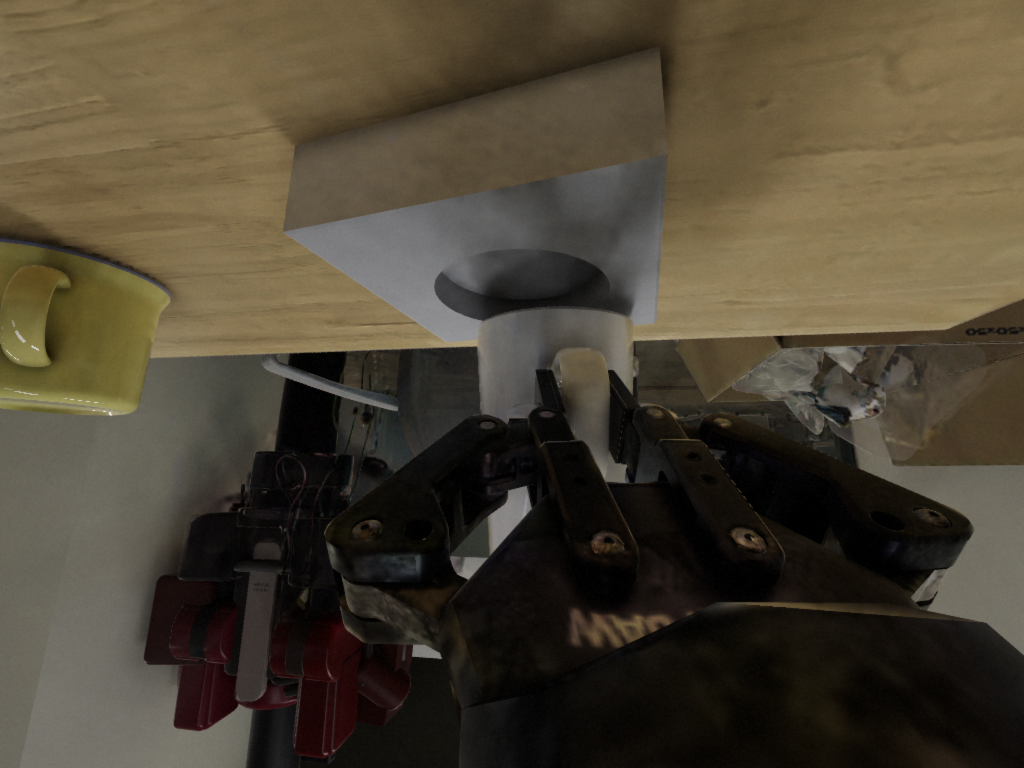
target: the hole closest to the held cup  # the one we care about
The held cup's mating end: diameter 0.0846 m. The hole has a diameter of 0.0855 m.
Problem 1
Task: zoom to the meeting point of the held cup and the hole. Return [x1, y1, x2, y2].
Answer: [390, 230, 750, 590]
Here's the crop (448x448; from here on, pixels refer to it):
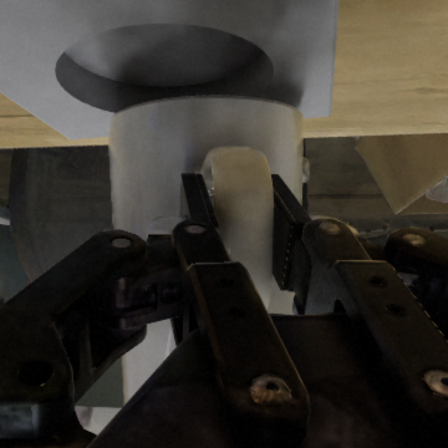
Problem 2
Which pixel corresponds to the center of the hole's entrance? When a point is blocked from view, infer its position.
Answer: [163, 80]
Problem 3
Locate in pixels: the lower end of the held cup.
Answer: [203, 122]
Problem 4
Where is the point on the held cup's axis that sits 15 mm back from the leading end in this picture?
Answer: [204, 156]
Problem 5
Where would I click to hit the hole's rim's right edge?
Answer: [273, 78]
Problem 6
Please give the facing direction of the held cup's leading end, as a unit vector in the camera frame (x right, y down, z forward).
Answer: [-0.01, -0.99, 0.11]
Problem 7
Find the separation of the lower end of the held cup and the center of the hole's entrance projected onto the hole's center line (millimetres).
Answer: 8.8
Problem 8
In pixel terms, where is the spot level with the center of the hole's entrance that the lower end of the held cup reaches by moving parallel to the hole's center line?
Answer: [203, 103]
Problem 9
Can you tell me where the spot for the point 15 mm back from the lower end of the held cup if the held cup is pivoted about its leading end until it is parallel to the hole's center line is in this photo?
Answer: [204, 155]
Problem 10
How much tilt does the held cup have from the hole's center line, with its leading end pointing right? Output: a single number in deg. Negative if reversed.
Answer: -1
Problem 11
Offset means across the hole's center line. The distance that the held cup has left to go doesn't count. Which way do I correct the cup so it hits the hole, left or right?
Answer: left
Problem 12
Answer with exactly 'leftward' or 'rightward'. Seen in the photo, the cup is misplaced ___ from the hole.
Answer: rightward
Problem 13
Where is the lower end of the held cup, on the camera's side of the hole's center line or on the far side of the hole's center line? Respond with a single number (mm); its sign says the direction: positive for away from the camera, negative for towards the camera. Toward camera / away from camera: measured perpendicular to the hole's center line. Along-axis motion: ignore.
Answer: 24.8
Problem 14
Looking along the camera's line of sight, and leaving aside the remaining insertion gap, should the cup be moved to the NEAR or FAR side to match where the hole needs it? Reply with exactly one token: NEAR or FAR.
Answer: NEAR
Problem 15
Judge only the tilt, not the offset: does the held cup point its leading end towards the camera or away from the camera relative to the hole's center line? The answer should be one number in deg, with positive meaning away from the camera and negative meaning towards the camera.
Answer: -6
